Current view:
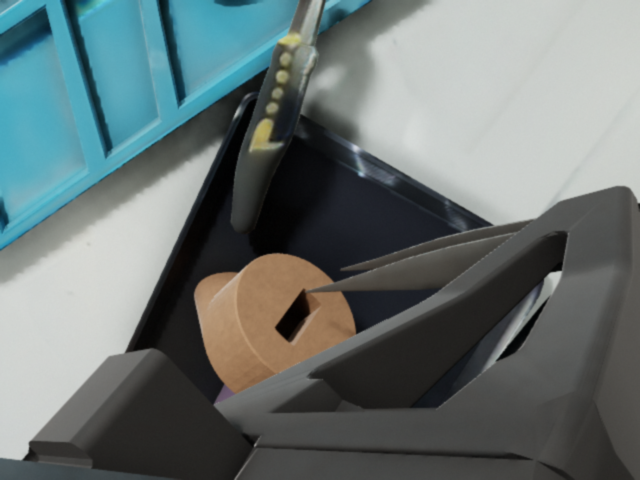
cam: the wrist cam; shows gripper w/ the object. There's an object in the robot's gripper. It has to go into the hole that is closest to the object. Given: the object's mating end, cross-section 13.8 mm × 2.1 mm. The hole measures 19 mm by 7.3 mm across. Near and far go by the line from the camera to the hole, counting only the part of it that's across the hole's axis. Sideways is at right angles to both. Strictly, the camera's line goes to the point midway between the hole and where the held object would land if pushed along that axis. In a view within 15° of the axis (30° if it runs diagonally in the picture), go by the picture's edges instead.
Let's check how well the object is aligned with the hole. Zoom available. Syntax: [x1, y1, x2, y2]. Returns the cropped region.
[170, 120, 490, 440]
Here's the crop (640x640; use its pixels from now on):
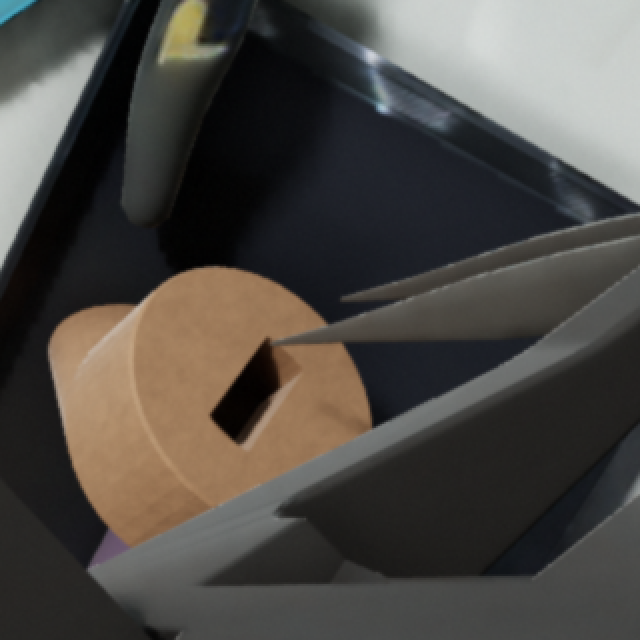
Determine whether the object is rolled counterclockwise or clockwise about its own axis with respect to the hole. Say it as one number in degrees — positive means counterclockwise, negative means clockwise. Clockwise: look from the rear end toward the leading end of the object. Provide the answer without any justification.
-15
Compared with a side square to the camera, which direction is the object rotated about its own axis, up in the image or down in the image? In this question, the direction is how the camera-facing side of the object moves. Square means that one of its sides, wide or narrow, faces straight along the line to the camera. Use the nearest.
down
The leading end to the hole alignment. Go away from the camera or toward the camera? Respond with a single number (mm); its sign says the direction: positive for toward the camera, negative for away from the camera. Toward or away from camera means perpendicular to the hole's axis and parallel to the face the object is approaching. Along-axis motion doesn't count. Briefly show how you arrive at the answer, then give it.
Leading end at (306,321), hole at (257,392)
Gap along the axis ≈ 11.6 mm
Pushed straight in, it lands at (260,358)
Its miss has a component of 22.4 px away from the camera
Scale that way ≈ 5.19 px/mm
Offset = 22.4 / 5.19 = 4.3 mm
Answer: 4.3
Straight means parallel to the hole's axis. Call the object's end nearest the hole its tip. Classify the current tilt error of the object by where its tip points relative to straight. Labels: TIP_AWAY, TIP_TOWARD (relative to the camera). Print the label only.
TIP_AWAY
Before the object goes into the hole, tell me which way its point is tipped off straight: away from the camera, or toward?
Away
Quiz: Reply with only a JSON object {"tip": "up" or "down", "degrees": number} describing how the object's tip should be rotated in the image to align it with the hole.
{"tip": "down", "degrees": 17}
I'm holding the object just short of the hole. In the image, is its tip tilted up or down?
Up
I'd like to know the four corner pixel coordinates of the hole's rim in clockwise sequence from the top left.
(268,334), (304,369), (247,453), (207,417)
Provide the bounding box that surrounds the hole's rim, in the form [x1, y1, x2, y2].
[207, 334, 304, 453]
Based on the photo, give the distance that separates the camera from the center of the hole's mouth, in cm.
21.0 cm
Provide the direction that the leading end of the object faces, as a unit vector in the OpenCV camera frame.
[-0.57, 0.14, 0.81]
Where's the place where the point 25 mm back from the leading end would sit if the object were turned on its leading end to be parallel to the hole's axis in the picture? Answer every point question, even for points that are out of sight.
(420,230)
